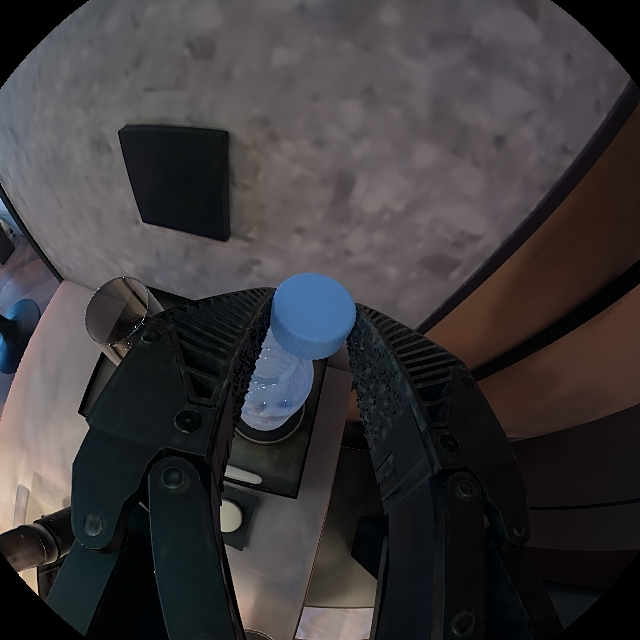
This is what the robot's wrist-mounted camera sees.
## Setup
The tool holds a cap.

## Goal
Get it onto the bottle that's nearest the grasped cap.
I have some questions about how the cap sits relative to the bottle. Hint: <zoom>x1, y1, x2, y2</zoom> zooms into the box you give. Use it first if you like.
<zoom>200, 250, 370, 420</zoom>
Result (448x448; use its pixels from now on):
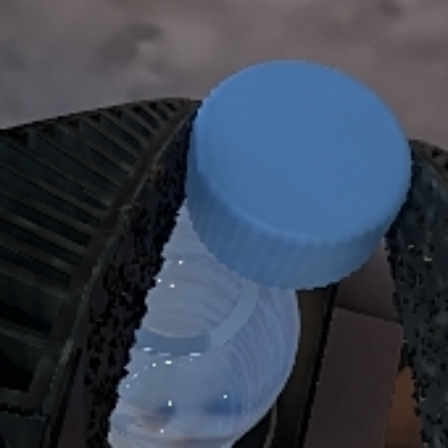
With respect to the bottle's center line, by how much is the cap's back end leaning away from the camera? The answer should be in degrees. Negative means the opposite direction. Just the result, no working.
+5
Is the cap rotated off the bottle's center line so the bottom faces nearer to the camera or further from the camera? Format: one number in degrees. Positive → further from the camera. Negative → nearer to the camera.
-5
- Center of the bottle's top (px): (180, 256)
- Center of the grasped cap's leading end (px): (287, 196)
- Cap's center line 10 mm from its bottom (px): (300, 158)
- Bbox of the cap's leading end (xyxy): [185, 114, 386, 290]
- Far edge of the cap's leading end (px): (302, 117)
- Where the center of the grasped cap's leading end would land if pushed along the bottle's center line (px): (260, 268)
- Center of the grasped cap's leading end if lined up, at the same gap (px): (187, 180)
